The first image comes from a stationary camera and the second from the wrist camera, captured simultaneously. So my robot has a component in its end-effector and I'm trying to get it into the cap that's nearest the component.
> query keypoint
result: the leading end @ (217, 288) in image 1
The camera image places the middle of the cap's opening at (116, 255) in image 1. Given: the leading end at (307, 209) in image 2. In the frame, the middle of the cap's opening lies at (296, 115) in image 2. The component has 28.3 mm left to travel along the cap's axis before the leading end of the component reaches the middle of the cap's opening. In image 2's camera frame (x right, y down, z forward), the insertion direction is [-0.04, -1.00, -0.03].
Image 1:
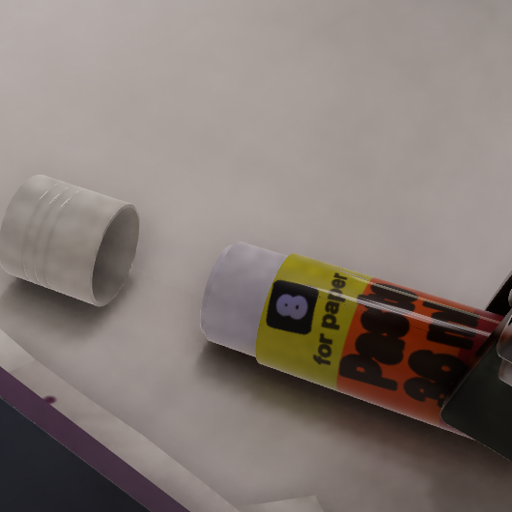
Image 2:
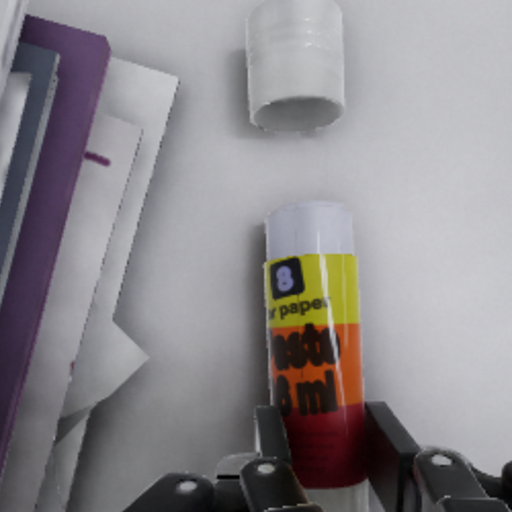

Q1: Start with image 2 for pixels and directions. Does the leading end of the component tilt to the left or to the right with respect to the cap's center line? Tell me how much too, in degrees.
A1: left, 1°
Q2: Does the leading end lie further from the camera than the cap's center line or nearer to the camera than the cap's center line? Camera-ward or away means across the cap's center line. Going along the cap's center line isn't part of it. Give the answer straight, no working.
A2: further
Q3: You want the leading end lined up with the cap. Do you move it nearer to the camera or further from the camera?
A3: nearer
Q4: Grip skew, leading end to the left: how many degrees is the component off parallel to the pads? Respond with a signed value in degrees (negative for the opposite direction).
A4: +1
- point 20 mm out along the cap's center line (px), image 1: (184, 279)
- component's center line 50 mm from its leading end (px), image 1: (414, 353)
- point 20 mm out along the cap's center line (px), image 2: (299, 181)
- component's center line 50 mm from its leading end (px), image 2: (315, 369)
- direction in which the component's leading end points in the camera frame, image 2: [-0.05, -1.00, -0.02]
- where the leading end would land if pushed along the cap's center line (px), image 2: (304, 117)
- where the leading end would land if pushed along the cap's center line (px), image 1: (120, 255)
